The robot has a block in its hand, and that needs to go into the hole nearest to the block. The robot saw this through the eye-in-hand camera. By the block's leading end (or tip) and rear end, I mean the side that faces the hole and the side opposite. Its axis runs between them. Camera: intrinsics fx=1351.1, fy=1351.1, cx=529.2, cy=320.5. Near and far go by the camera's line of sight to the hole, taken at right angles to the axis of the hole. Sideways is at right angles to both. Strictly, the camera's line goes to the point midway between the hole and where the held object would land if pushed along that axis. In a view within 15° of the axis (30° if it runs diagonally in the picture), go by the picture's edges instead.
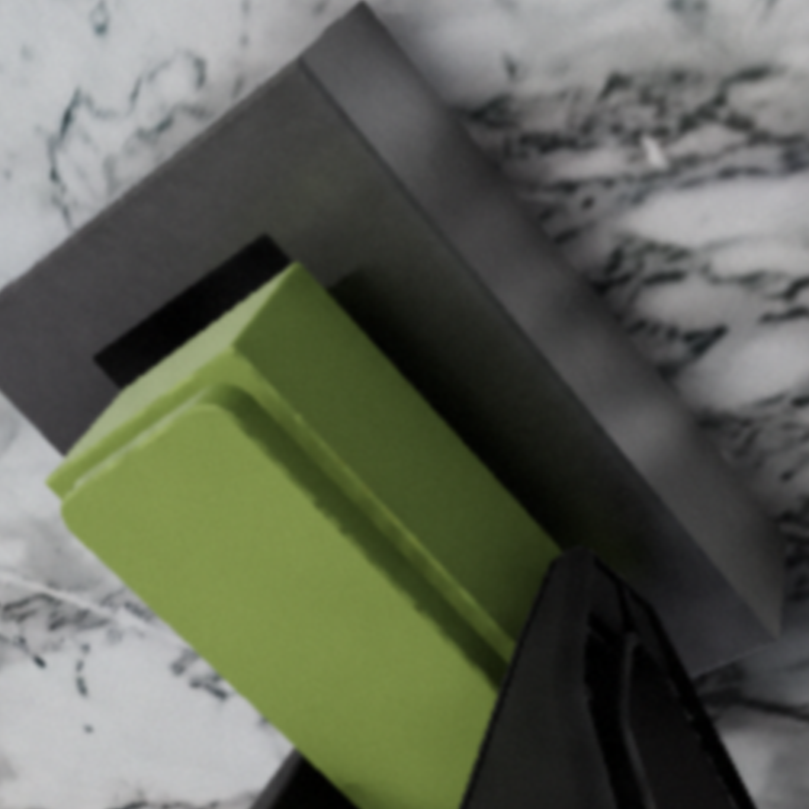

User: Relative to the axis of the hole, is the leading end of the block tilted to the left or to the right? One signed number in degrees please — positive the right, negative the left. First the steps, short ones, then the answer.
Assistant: Leading end at (386, 517)
20 mm back along its center line: (331, 630)
If it were straight, that would be at (330, 629)
The difference has a component of 1.3 px to the right
At about 9.2 px/mm, that's 1.3 / 9.2 = 0.1 mm
Its rear end leans asin(0.1 / 20) = 0° that way
Answer: 0
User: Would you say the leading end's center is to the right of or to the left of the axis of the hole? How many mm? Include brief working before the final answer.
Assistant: Leading end at (386, 517), hole at (344, 486)
Gap along the axis ≈ 7.2 mm
Pushed straight in, it lands at (404, 483)
Its miss has a component of 50.8 px to the right
Scale that way ≈ 7.9 px/mm
Offset = 50.8 / 7.9 = 6.4 mm
Answer: Right, 6.4 mm
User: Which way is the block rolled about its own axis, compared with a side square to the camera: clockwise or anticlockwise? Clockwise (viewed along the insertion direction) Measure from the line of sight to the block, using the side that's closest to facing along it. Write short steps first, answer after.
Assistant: Across its leading end, its midline runs from (206, 328) to (549, 689)
Square to the camera, that would run from (150, 404) to (620, 630)
So it's rolled about 27° clockwise
Answer: Clockwise
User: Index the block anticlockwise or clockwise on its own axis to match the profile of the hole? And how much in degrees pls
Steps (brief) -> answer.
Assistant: Across its leading end, its midline runs from (206, 328) to (549, 689)
Matched to the hole, that would run from (211, 324) to (544, 691)
So it's rolled about 2° anticlockwise
Answer: Clockwise, 2°
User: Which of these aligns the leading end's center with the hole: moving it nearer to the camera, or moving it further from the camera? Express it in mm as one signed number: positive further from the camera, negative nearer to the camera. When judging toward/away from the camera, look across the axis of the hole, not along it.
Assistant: 5.1
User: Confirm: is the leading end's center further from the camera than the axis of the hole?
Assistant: No
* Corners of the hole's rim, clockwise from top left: (90, 358), (265, 231), (594, 613), (410, 697)
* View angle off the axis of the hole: 41°
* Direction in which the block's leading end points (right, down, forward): [0.21, -0.49, 0.85]
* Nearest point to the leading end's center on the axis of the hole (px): (325, 521)
